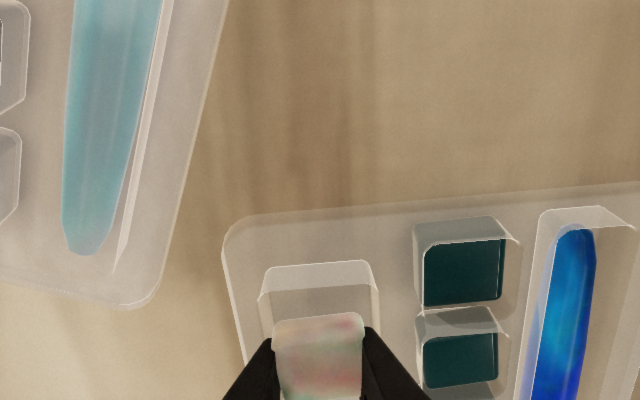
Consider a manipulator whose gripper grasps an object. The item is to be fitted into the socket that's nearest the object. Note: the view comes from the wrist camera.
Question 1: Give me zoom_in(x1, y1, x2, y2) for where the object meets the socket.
zoom_in(200, 150, 450, 400)
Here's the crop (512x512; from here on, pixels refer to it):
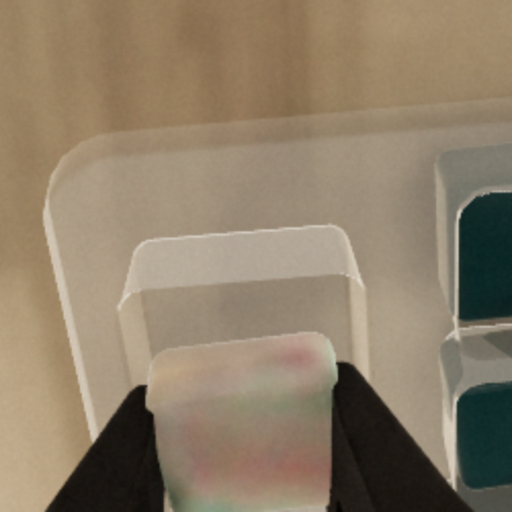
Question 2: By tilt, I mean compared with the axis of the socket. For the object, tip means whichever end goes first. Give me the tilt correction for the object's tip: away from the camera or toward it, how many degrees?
Toward the camera, 2.0°
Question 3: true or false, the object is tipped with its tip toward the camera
false
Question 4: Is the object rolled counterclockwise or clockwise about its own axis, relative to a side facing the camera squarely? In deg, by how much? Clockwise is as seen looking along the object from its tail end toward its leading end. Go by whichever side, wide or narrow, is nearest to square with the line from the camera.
Counterclockwise, 6.9°
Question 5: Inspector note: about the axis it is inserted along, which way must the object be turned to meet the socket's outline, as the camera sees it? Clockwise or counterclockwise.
clockwise
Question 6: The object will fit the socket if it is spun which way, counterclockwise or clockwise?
clockwise
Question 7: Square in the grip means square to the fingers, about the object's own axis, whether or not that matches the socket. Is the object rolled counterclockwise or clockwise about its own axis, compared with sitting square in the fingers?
Counterclockwise
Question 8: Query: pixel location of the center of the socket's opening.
x=249, y=374
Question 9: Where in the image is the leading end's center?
x=249, y=395
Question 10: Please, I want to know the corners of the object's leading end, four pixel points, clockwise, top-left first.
x=149, y=343, x=328, y=321, x=344, y=444, x=176, y=463
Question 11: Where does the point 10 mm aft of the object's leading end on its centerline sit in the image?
x=251, y=459
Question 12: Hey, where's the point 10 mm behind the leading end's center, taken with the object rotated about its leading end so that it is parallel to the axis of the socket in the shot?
x=251, y=462
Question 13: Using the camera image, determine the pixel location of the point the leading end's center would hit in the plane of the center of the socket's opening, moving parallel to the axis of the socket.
x=249, y=376
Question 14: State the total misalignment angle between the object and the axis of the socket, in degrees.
2.0°
